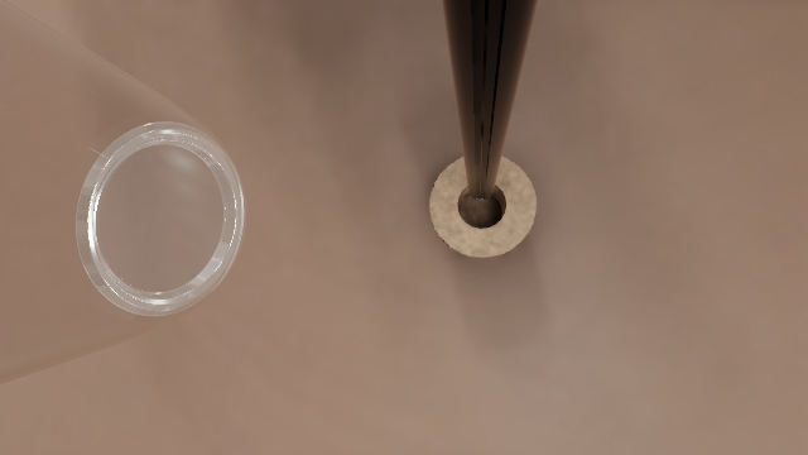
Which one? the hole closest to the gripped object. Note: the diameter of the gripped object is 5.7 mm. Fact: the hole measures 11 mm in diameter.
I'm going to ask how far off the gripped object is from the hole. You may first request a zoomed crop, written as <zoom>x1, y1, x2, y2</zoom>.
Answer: <zoom>410, 130, 540, 260</zoom>
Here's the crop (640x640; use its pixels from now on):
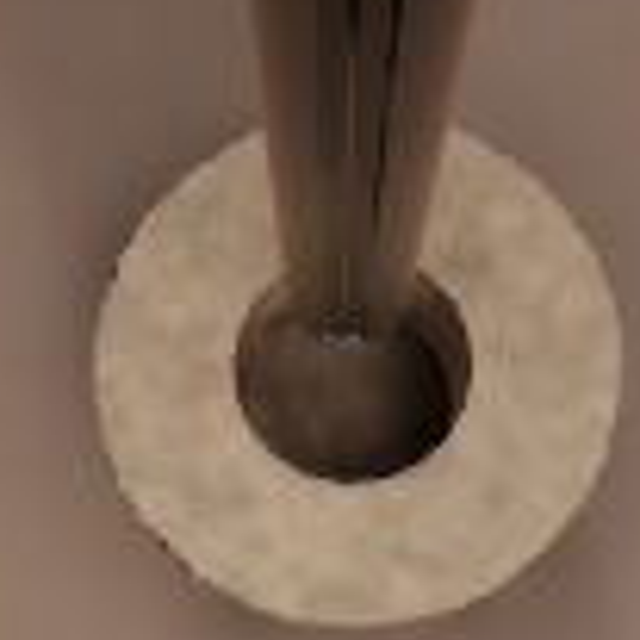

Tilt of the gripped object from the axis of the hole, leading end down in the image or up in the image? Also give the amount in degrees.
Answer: 1° down

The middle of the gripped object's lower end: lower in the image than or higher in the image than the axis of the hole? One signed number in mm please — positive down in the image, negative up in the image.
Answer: -3.6

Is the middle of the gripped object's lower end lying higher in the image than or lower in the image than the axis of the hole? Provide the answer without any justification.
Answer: higher
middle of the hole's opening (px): (351, 366)
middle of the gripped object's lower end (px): (347, 285)
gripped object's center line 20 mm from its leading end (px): (352, 185)
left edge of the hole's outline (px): (231, 369)
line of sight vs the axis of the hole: 7°
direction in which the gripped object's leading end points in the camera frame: [0.19, 0.08, 0.98]
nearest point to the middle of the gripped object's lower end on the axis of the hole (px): (351, 362)
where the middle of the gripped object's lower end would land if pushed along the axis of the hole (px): (347, 289)
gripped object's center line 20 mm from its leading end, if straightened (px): (351, 192)
